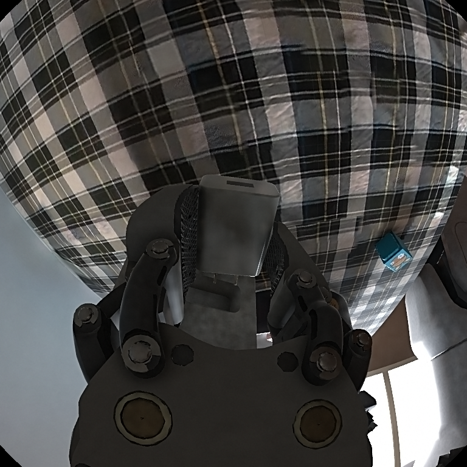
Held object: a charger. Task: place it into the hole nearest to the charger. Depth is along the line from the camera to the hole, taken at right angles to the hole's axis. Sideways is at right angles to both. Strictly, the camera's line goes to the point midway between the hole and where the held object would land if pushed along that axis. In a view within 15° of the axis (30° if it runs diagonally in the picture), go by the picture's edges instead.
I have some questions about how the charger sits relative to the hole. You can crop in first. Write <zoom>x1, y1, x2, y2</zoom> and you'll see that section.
<zoom>150, 130, 370, 350</zoom>
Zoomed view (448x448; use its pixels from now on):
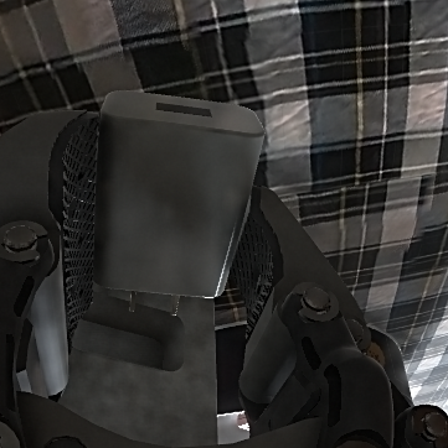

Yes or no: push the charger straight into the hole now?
No. Swing the charger's back end 18.3 degrees right and 4.0 degrees toward the camera, pivoting on its leading end. Shift the charger 0.25 cm left and 0.56 cm toward the camera. Then slide it straight in.

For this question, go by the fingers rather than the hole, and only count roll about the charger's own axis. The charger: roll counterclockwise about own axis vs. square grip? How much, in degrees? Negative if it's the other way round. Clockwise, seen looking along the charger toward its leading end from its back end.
1.2

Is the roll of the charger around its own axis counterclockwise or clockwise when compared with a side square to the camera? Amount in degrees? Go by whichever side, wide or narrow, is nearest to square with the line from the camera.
4.8 degrees counterclockwise
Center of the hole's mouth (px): [128, 330]
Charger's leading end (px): [152, 309]
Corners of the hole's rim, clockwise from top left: [74, 285], [184, 315], [183, 374], [62, 345]
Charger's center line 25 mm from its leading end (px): [162, 244]
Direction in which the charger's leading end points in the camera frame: [-0.13, 0.84, 0.52]
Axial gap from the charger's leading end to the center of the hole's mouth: 0.88 cm
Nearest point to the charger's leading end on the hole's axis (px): [137, 316]
